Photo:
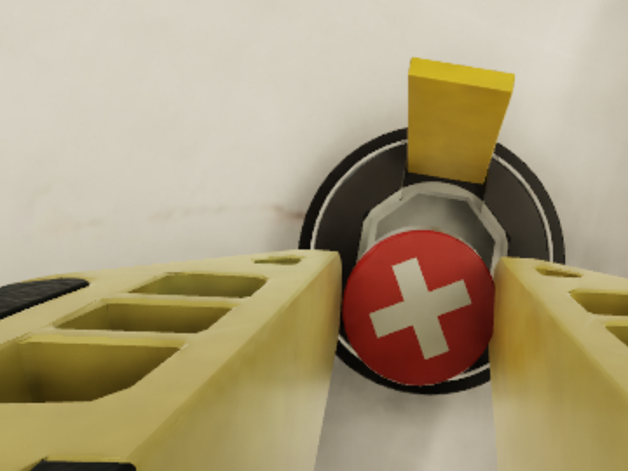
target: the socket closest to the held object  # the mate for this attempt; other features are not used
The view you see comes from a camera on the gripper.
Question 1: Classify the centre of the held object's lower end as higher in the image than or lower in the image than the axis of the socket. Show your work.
Leading end at [420, 296], socket at [431, 267]
Gap along the axis ≈ 12.2 mm
Pushed straight in, it lands at [422, 291]
Its miss has a component of 24.7 px toward the bottom of the picture
Scale that way ≈ 5.84 px/mm
Offset = 24.7 / 5.84 = 4.2 mm
Answer: lower
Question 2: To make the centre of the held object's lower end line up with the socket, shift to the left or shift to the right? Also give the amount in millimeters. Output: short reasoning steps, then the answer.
Leading end at [420, 296], socket at [431, 267]
Gap along the axis ≈ 12.2 mm
Pushed straight in, it lands at [422, 291]
Its miss has a component of 8.8 px to the left
Scale that way ≈ 5.76 px/mm
Offset = 8.8 / 5.76 = 1.5 mm
Answer: right, 1.5 mm
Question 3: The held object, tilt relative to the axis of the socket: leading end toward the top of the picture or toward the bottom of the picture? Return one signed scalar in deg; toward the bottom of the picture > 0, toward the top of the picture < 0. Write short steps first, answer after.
Leading end at [420, 296]
10 mm back along its center line: [420, 311]
If it were straight, that would be at [418, 301]
The difference has a component of 10.3 px toward the bottom of the picture
At about 7.43 px/mm, that's 10.3 / 7.43 = 1.4 mm
Its tail end leans asin(1.4 / 10) = 8° that way, so its leading end points toward the top of the picture
Answer: -8
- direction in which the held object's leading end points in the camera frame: [-0.07, 0.00, 1.00]
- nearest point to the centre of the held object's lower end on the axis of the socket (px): [430, 268]
